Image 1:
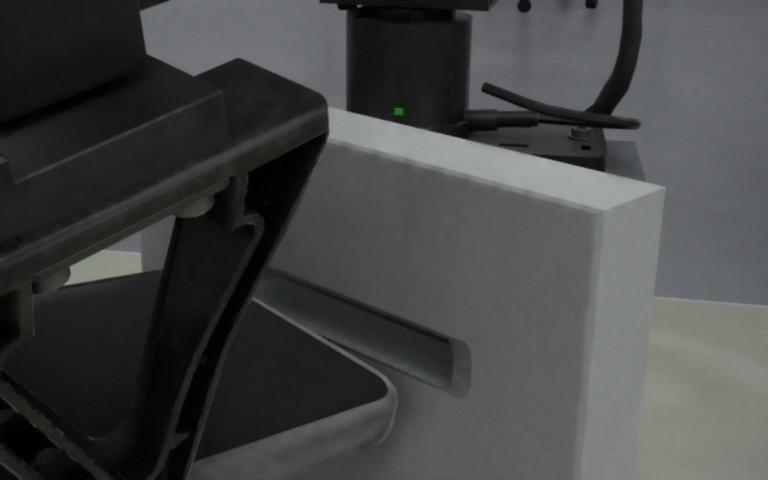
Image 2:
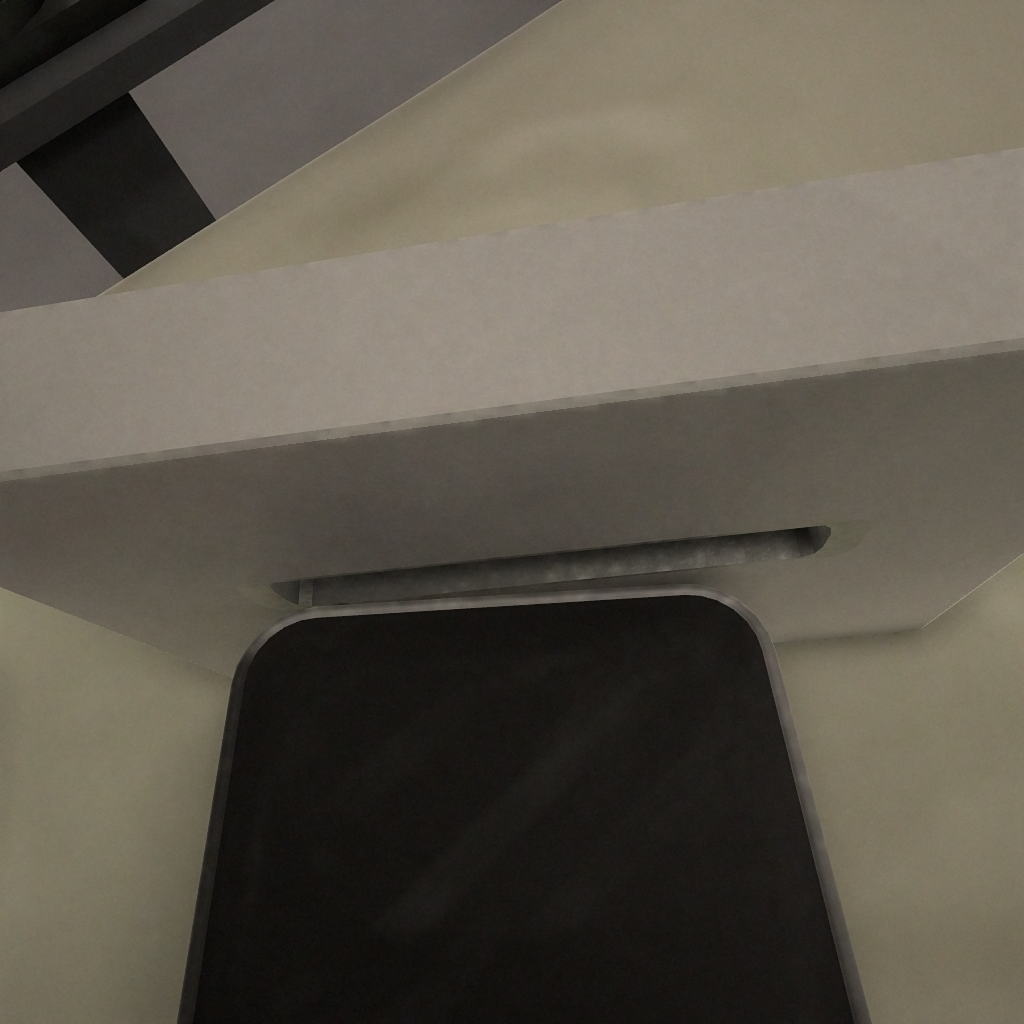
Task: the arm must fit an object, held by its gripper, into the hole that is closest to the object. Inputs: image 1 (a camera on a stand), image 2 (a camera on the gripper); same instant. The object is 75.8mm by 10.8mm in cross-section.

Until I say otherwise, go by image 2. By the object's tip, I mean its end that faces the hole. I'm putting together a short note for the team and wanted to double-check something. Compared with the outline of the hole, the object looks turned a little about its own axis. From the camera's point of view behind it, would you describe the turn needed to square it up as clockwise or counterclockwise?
Counterclockwise
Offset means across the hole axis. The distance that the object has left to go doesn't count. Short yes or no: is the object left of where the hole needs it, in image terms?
Yes
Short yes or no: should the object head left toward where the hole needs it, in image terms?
No
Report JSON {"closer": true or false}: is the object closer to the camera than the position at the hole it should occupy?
{"closer": false}
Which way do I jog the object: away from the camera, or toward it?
toward
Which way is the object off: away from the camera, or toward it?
away
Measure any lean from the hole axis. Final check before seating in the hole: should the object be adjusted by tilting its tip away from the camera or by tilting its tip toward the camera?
It should be adjusted by tilting its tip 7° toward the camera.
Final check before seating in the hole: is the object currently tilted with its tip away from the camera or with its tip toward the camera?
It is tilted with its tip 7° away from the camera.
